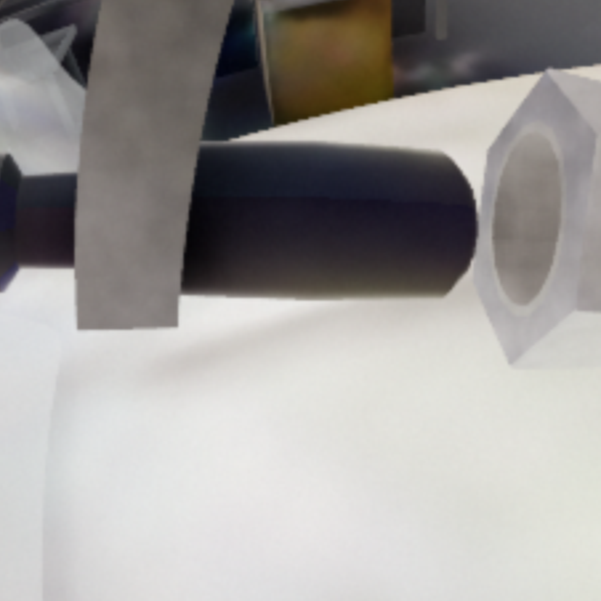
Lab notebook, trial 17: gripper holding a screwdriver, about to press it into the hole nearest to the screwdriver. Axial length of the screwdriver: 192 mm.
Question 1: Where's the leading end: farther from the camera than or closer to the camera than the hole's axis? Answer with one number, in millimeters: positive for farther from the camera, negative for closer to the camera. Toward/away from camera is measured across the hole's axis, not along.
+7

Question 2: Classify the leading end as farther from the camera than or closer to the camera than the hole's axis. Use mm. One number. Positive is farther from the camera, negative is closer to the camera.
+7

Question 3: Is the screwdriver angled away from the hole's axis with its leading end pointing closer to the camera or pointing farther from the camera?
Farther

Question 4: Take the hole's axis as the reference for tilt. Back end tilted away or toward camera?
toward

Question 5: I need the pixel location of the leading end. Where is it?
(456, 226)

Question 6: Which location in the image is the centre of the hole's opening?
(523, 217)

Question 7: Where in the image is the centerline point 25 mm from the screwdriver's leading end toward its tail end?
(334, 223)

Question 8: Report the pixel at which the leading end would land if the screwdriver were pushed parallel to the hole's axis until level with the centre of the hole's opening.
(507, 231)
